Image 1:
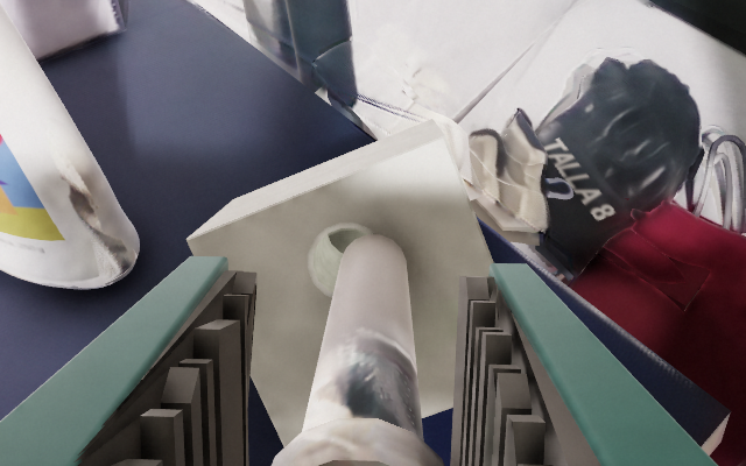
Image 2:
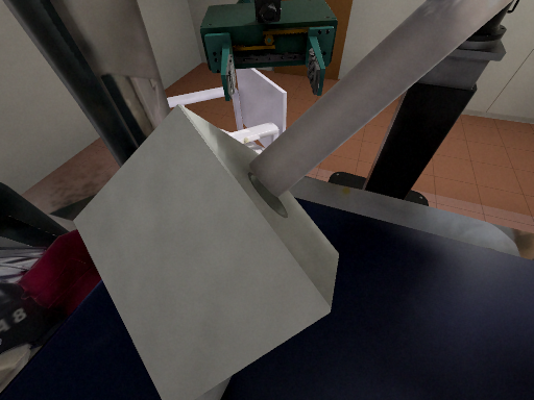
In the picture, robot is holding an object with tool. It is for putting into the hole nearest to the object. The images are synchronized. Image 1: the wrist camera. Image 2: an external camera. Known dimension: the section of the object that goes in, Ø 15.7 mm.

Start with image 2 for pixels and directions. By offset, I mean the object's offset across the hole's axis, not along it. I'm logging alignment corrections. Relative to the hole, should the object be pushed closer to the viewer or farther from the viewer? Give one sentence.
It should be pushed closer to the viewer.
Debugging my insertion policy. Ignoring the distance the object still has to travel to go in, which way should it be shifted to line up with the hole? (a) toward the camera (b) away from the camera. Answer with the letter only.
a
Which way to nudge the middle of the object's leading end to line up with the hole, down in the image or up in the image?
Down
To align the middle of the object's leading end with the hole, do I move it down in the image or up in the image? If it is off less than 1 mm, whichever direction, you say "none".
Down
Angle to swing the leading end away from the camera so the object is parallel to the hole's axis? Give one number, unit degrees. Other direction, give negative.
1
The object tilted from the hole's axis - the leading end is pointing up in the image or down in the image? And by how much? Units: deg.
0°
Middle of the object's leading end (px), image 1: (373, 266)
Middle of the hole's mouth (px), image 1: (347, 262)
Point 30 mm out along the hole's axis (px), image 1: (339, 301)
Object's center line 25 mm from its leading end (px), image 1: (371, 299)
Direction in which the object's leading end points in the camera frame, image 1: [0.02, -0.23, 0.97]
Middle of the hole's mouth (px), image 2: (268, 194)
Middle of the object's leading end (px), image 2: (264, 180)
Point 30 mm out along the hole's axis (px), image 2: (341, 132)
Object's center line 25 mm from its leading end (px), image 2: (320, 130)
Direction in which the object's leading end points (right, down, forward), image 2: [-0.74, 0.63, 0.22]
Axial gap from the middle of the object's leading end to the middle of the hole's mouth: 1.4 mm
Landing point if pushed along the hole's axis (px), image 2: (261, 182)
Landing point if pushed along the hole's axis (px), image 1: (373, 264)
